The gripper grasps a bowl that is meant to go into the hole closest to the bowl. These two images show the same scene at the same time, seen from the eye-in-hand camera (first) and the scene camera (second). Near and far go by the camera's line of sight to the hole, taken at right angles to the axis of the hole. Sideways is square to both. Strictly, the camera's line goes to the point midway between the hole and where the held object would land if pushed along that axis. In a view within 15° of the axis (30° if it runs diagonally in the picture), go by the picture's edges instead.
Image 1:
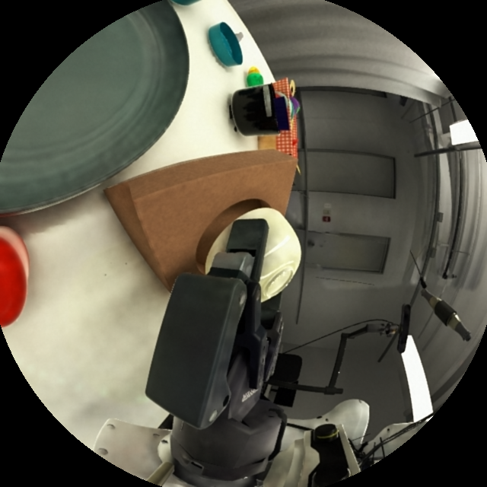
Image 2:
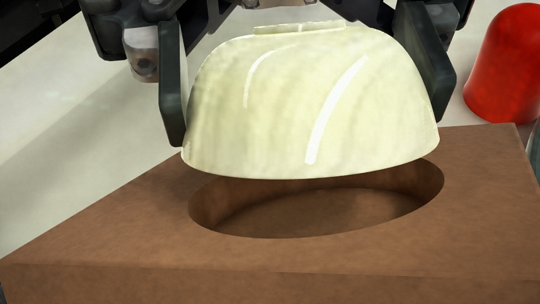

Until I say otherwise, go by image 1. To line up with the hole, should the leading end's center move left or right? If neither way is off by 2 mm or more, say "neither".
neither
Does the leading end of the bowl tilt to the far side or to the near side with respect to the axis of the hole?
Far side
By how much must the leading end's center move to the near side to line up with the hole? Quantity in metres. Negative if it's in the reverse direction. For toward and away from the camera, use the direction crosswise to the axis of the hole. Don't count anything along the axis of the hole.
0.000
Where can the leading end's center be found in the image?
(249, 252)
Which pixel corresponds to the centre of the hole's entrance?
(239, 242)
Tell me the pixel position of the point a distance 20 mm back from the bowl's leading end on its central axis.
(264, 268)
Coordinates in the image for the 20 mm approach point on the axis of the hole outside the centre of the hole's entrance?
(253, 257)
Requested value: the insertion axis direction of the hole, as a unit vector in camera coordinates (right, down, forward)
[-0.59, -0.60, 0.53]
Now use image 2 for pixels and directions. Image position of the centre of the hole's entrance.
(311, 184)
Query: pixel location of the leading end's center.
(307, 142)
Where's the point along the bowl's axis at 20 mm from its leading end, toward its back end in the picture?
(302, 81)
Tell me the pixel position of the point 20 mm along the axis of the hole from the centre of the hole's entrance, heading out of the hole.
(303, 127)
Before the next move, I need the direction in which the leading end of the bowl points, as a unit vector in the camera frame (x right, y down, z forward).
[0.09, 0.97, 0.25]
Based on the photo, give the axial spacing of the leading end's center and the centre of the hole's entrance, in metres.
0.015
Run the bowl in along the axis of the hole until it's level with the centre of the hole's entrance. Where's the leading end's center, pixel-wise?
(313, 185)
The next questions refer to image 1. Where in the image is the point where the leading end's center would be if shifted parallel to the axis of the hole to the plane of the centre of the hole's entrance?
(239, 241)
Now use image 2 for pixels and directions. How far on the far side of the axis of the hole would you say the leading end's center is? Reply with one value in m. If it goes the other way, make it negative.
0.000
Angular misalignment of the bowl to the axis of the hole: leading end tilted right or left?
Left
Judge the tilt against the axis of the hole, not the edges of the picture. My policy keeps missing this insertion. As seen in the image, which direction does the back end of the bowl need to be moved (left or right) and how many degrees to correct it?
Left, 3.5 degrees
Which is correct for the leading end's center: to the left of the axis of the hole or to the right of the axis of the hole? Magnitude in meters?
0.000 m
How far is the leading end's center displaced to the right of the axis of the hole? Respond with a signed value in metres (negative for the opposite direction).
0.000
